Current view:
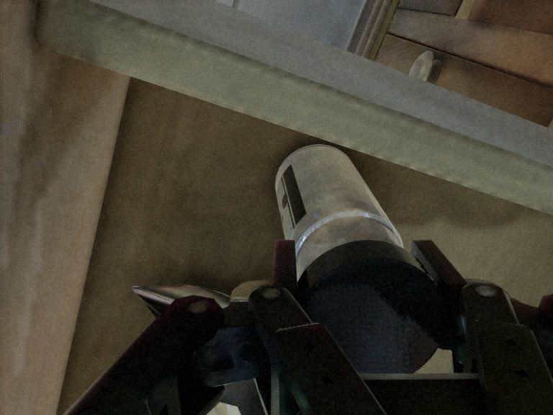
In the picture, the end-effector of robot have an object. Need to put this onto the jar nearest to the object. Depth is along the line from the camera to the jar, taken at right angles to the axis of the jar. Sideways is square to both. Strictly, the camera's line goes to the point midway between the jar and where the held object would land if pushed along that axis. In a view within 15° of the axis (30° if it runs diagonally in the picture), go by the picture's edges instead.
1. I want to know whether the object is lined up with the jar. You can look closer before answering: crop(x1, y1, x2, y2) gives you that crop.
crop(260, 150, 510, 400)
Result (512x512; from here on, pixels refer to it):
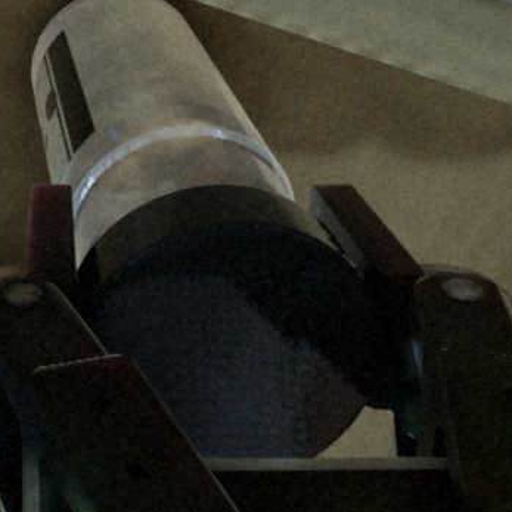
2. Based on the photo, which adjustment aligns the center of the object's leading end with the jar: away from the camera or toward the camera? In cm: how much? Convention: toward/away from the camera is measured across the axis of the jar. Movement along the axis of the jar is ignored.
Away, 0.3 cm
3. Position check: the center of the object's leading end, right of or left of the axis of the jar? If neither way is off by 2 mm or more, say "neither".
neither
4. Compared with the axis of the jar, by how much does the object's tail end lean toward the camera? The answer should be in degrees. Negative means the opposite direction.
6
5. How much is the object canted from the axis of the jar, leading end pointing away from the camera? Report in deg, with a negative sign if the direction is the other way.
6
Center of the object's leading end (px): (209, 316)
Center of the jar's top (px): (197, 272)
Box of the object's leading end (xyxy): [65, 184, 354, 434]
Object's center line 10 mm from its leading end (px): (224, 354)
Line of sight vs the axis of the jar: 38°
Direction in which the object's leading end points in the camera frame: [-0.03, -0.35, 0.94]
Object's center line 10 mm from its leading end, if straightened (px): (226, 360)
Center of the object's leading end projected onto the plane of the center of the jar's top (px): (188, 259)
